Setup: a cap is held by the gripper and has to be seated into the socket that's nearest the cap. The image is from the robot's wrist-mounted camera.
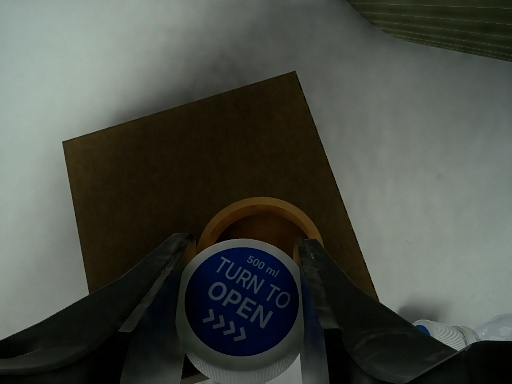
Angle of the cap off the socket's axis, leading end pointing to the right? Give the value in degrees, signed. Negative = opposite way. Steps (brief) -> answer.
Leading end at [242, 320]
10 mm back along its center line: [242, 306]
If it were straight, that would be at [237, 315]
The difference has a component of 4.6 px to the right
At about 4.44 px/mm, that's 4.6 / 4.44 = 1.0 mm
Its rear end leans asin(1.0 / 10) = 6° that way, so its leading end points to the left
=> -6

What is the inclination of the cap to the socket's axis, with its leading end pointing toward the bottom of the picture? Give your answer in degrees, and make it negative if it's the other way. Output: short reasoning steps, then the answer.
Leading end at [242, 320]
10 mm back along its center line: [242, 306]
If it were straight, that would be at [237, 315]
The difference has a component of 8.7 px toward the top of the picture
At about 4.52 px/mm, that's 8.7 / 4.52 = 1.9 mm
Its rear end leans asin(1.9 / 10) = 11° that way, so its leading end points toward the bottom of the picture
=> 11

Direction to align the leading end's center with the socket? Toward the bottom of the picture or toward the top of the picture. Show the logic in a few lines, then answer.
Leading end at [242, 320], socket at [259, 258]
Gap along the axis ≈ 19.4 mm
Pushed straight in, it lands at [251, 329]
Its miss has a component of 71.2 px toward the bottom of the picture
Scale that way ≈ 3.61 px/mm
Offset = 71.2 / 3.61 = 19.7 mm
=> up

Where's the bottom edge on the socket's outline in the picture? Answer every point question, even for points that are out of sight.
[259, 316]

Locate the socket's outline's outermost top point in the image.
[259, 204]

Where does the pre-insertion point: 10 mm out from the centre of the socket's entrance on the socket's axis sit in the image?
[255, 249]

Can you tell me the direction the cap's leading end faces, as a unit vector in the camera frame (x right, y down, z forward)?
[0.00, 0.51, 0.86]

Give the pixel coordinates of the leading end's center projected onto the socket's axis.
[252, 240]
